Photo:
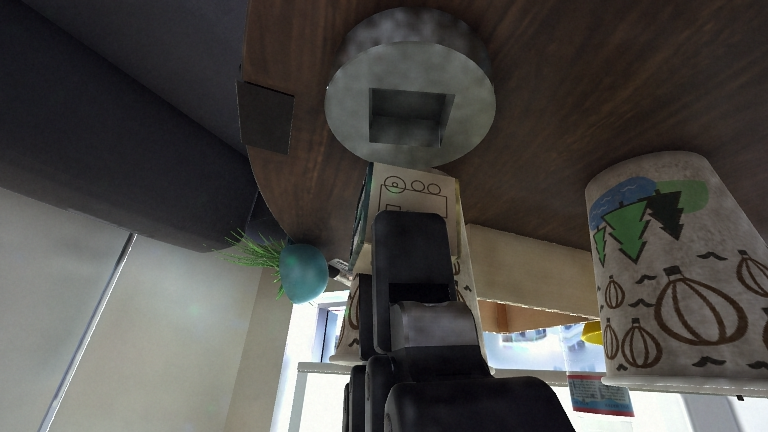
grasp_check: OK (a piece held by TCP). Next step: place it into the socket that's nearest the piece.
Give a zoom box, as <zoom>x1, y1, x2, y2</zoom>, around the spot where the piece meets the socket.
<zoom>290, 30, 530, 270</zoom>
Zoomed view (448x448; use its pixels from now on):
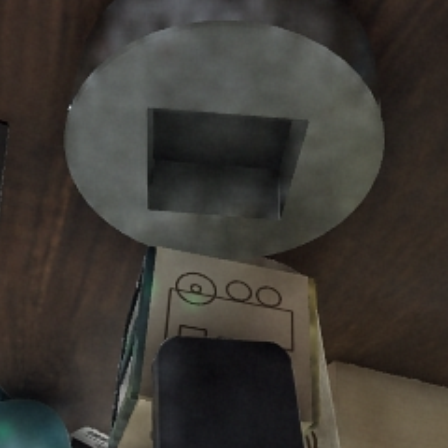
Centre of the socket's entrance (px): [220, 169]
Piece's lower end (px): [212, 301]
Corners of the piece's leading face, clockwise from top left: [148, 241], [316, 275], [261, 347], [124, 323]
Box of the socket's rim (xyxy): [146, 107, 309, 220]
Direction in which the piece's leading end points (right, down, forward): [0.08, -0.88, 0.47]
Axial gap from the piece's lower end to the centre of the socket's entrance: 38.4 mm
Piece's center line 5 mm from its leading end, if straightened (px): [211, 323]
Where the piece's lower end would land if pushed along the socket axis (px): [219, 158]
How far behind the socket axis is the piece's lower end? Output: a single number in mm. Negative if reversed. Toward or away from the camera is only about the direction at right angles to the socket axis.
-3.4
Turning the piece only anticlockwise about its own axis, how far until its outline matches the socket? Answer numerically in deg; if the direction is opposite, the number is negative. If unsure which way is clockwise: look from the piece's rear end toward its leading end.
10
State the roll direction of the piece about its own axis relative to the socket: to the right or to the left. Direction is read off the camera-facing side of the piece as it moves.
Right
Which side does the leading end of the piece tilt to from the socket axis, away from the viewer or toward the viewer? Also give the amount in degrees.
Away, 1°
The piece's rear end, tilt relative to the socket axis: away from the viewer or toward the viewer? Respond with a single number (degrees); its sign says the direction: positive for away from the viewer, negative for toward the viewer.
-1
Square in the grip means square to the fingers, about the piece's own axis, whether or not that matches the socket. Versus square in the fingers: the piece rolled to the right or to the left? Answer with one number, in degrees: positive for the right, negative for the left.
0
